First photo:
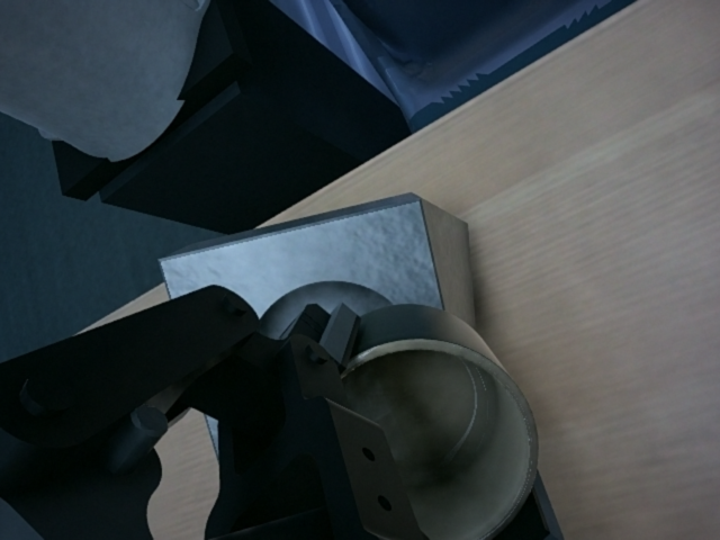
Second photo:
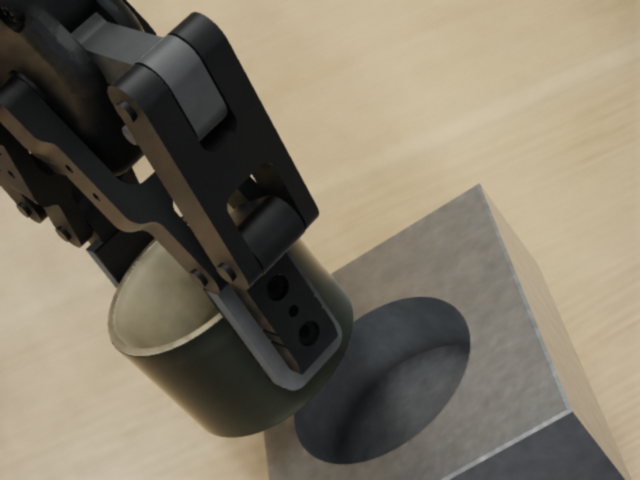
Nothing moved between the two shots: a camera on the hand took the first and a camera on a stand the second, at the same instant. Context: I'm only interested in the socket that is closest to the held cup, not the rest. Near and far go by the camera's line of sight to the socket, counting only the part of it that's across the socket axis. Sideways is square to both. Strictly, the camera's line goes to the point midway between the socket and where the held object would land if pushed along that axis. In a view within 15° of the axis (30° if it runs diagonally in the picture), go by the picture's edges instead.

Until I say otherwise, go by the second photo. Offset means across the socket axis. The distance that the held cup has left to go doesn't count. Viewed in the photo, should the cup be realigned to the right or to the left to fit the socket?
Right
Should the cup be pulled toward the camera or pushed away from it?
pulled
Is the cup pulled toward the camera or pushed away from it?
pushed
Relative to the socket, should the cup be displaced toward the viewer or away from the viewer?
Toward the viewer
